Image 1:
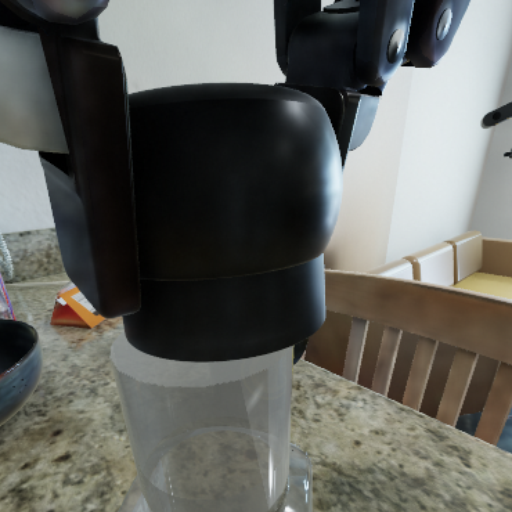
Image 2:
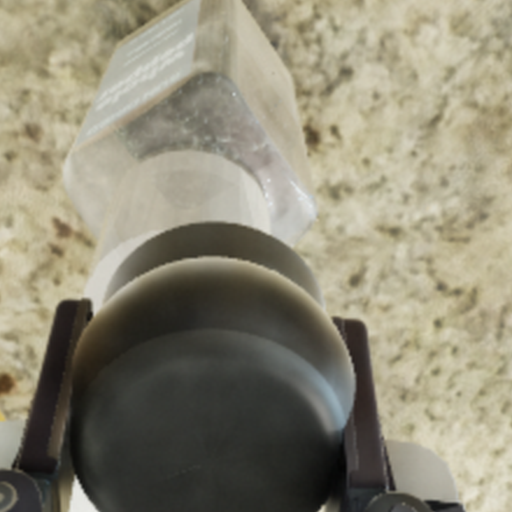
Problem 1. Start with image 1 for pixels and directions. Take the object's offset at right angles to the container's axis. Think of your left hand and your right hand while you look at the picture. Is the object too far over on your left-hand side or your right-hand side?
It's too far over on the right-hand side.
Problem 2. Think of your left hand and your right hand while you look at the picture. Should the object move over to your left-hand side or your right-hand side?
It should move over to the left-hand side.
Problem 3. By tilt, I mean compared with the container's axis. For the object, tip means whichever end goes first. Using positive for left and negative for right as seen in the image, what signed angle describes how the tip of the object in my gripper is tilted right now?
-2°
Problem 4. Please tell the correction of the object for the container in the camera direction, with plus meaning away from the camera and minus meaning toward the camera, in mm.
-4.3 mm
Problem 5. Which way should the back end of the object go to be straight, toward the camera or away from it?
Toward the camera, by 3°.
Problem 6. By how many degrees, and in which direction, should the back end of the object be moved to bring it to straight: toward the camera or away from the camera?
3°, toward the camera
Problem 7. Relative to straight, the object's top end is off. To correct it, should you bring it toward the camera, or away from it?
toward
